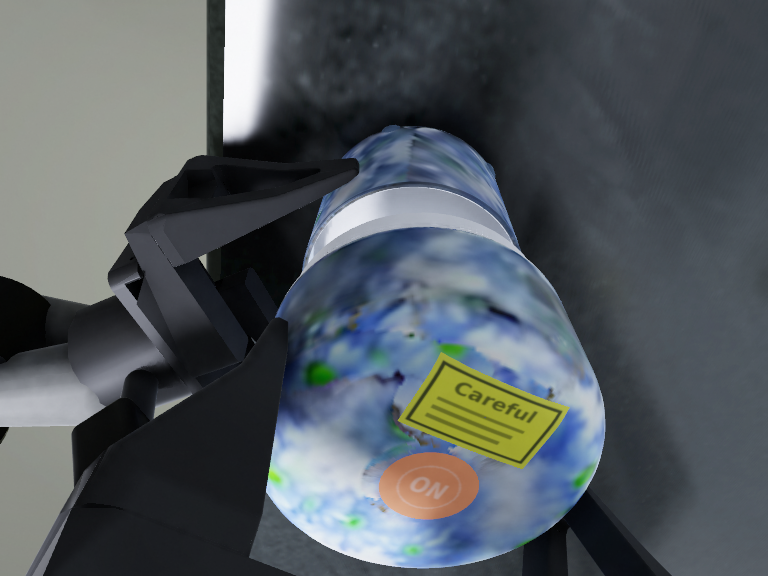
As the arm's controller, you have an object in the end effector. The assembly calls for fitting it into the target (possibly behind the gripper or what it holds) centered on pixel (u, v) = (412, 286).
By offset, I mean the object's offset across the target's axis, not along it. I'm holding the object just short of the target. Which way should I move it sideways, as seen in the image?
Left.

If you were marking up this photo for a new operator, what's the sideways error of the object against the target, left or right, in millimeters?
Right, 1.2 mm

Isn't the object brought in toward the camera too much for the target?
Yes

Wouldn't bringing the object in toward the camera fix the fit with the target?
No

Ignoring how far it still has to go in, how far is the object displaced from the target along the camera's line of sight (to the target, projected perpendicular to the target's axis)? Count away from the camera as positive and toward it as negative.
-13.8 mm

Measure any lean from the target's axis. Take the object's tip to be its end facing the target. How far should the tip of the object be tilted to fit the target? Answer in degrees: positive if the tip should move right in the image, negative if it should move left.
+2°
